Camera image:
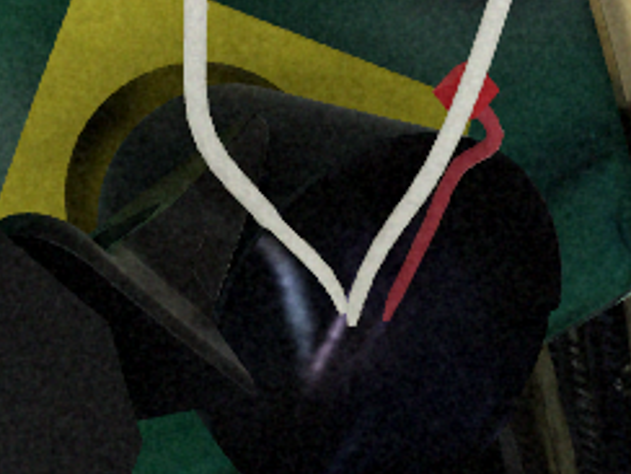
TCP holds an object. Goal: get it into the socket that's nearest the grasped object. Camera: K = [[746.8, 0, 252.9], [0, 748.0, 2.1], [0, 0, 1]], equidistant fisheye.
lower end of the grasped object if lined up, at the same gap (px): [207, 201]
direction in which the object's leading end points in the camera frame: [-0.37, 0.02, 0.93]
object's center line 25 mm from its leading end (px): [255, 235]
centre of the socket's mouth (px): [201, 197]
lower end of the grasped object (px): [224, 212]
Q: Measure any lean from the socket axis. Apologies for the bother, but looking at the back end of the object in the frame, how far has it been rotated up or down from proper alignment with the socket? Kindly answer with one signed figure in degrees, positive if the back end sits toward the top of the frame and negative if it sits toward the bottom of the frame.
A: -5°
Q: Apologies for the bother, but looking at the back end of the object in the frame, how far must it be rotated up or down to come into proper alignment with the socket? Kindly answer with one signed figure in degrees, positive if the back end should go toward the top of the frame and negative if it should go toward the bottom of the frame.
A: +5°
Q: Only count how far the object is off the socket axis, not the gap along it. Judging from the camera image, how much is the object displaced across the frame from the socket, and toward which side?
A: 5.1 mm toward the right
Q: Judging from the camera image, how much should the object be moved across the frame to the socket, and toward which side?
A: 5.1 mm toward the left
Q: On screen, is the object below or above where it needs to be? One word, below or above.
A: below
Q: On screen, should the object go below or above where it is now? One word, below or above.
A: above
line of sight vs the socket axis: 13 degrees
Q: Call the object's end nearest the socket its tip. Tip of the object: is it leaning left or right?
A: Left.
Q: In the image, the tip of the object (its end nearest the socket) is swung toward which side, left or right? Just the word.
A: left
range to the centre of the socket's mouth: 22.9 cm
